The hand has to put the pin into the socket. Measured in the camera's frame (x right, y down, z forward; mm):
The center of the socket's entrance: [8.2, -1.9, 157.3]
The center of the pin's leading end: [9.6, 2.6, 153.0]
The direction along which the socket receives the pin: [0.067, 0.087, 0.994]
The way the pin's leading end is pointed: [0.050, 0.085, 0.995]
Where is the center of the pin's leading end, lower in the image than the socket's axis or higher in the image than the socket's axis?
lower
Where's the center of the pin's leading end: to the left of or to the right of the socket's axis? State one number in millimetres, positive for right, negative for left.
2
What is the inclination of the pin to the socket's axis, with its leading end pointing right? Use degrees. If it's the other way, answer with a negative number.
-1
